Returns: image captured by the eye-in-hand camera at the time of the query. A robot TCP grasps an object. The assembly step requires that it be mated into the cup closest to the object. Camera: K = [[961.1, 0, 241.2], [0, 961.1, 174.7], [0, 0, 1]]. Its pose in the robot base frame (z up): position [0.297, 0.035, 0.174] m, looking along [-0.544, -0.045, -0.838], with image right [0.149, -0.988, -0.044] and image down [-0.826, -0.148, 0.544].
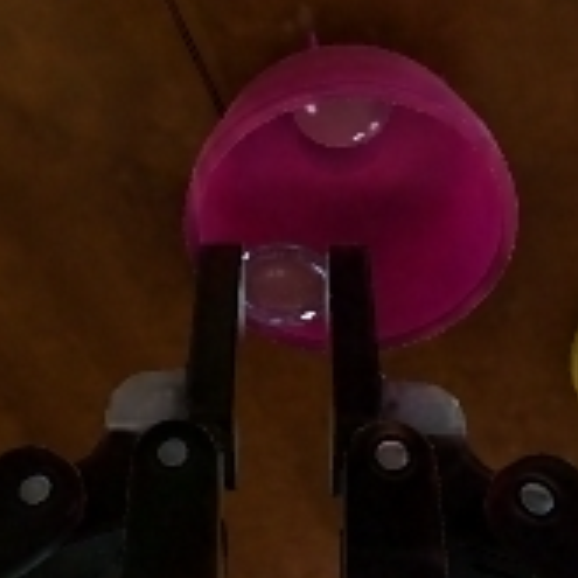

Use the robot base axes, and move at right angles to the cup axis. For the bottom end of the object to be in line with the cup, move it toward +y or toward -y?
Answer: -y
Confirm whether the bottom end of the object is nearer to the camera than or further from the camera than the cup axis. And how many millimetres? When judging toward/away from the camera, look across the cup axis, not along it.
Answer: 6.7 mm further
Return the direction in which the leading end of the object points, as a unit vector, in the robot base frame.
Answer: [0.09, 0.03, -1.00]
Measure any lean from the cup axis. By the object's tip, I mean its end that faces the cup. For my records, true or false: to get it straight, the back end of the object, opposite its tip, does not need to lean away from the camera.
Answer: True
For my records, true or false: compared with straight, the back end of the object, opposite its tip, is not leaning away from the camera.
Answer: False
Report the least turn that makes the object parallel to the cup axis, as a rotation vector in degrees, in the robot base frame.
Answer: [-2, 5, 0]
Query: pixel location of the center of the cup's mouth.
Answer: [349, 234]
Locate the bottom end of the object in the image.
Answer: [282, 273]
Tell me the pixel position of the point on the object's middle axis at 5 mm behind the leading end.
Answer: [282, 293]
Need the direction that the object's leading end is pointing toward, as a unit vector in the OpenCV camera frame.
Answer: [0.03, -0.62, 0.78]
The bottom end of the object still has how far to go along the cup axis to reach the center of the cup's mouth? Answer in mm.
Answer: 2.1 mm
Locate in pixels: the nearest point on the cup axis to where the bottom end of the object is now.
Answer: [349, 241]
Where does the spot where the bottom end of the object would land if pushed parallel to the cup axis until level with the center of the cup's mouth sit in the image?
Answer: [282, 266]
